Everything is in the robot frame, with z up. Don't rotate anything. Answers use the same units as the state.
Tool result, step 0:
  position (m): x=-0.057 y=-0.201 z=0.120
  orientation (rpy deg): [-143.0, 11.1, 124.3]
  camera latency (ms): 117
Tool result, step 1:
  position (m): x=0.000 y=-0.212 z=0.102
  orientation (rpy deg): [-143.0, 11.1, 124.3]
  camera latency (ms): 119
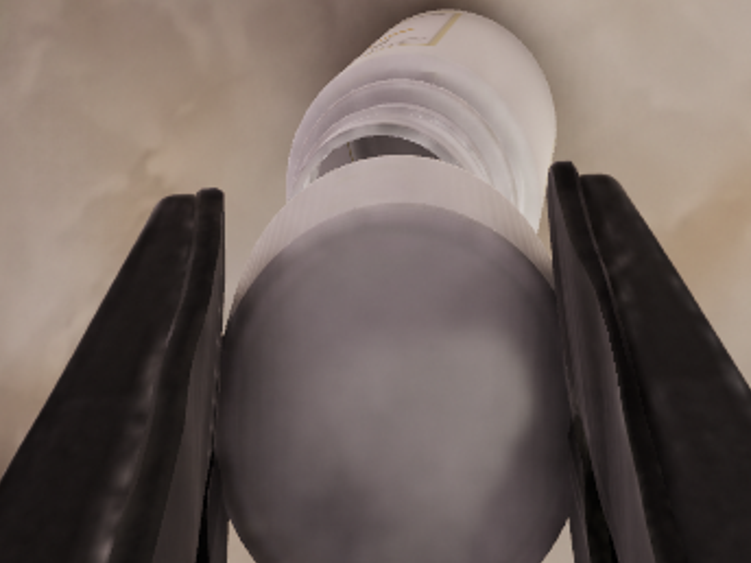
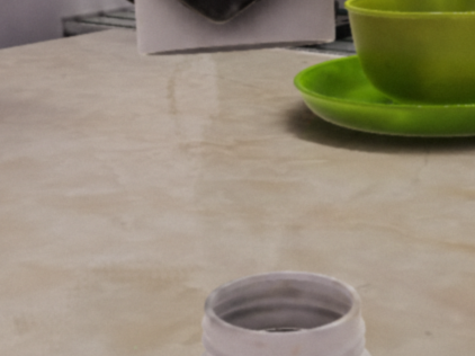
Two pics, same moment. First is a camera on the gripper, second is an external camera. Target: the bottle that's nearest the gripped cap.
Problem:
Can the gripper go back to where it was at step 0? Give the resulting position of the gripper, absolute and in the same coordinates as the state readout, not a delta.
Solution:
x=-0.057 y=-0.201 z=0.120
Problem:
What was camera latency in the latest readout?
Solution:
119 ms
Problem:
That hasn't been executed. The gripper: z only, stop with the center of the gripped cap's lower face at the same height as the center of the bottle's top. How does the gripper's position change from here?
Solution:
x=0.000 y=0.000 z=-0.037
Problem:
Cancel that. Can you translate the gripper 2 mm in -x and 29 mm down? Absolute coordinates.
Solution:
x=-0.002 y=-0.212 z=0.073
